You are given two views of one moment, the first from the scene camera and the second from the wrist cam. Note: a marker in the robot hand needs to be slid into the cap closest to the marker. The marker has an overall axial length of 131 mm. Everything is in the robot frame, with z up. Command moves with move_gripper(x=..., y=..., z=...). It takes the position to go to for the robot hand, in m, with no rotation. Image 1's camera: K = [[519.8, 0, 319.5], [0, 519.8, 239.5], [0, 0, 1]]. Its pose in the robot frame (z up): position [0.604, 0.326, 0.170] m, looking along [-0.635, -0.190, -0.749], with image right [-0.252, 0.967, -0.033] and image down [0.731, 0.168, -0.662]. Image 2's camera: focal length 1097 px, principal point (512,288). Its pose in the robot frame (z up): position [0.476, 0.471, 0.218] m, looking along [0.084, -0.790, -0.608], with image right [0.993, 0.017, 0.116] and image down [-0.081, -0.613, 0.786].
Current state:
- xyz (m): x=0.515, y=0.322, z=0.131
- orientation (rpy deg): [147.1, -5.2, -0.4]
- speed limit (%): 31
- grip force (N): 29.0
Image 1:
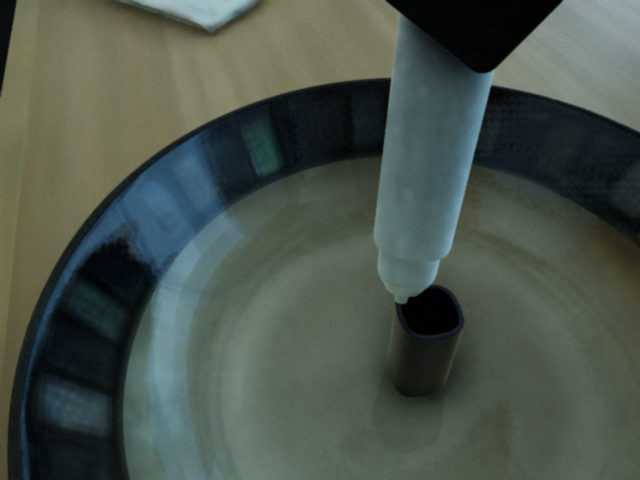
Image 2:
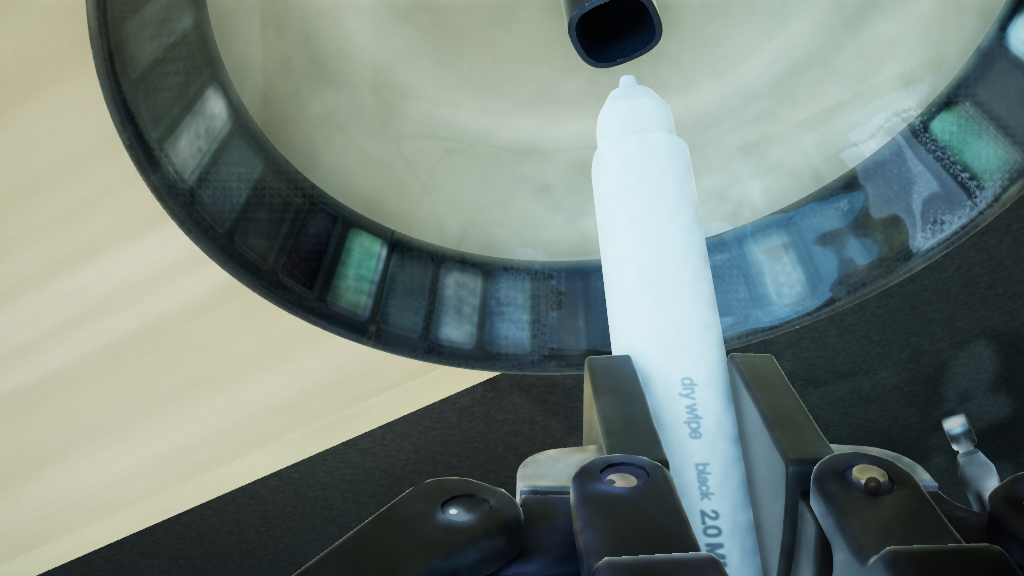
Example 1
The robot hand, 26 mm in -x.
move_gripper(x=0.489, y=0.322, z=0.131)
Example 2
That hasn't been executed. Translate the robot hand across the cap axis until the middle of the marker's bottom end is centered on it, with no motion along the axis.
move_gripper(x=0.513, y=0.330, z=0.131)
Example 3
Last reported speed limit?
31%
